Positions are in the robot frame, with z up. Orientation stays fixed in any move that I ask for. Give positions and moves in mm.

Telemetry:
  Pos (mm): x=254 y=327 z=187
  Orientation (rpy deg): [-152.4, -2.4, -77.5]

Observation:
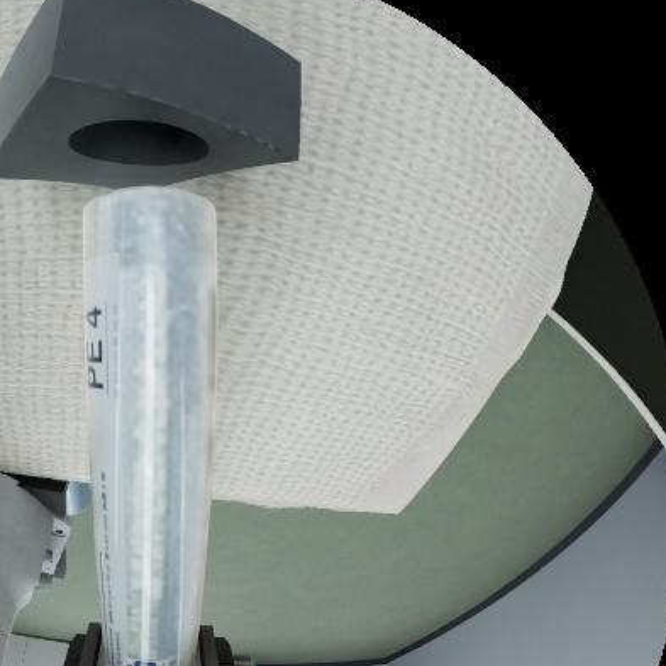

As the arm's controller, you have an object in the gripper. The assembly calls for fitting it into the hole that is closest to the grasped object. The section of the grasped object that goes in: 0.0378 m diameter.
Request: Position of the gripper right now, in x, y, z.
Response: x=254 y=327 z=187
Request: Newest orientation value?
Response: [-152.4, -2.4, -77.5]
